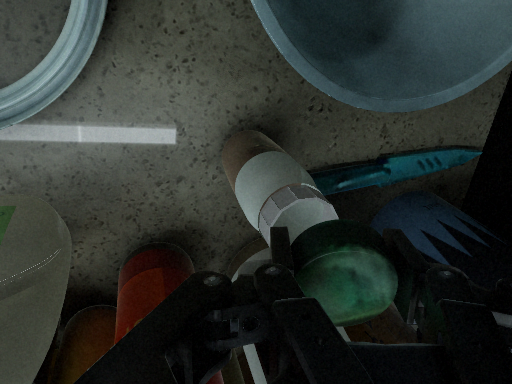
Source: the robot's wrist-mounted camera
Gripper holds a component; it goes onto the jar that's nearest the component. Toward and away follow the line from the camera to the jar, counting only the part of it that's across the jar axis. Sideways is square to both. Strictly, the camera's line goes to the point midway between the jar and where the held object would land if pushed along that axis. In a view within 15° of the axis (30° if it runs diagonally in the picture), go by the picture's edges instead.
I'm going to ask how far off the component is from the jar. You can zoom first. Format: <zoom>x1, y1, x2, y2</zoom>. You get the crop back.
<zoom>240, 160, 410, 330</zoom>
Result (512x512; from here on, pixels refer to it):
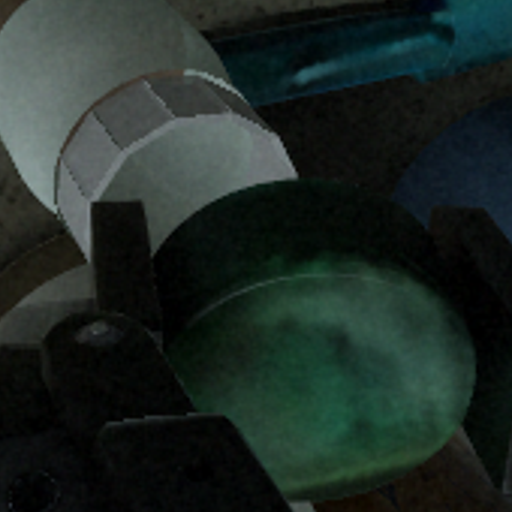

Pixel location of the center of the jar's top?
[192, 216]

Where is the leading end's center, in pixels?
[290, 301]

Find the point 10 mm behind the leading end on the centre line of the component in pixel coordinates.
[302, 353]

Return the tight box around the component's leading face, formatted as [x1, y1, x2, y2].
[139, 176, 445, 410]

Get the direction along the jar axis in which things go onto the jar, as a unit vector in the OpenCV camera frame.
[-0.28, -0.42, 0.86]

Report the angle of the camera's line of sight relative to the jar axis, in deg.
39

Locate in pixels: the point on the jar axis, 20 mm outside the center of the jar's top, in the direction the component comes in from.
[246, 288]

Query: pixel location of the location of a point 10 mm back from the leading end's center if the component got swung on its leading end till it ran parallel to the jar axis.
[325, 345]

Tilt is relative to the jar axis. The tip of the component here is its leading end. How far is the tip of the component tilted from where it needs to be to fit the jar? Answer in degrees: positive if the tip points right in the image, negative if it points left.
+17°

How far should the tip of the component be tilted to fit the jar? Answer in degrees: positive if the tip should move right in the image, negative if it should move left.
-17°
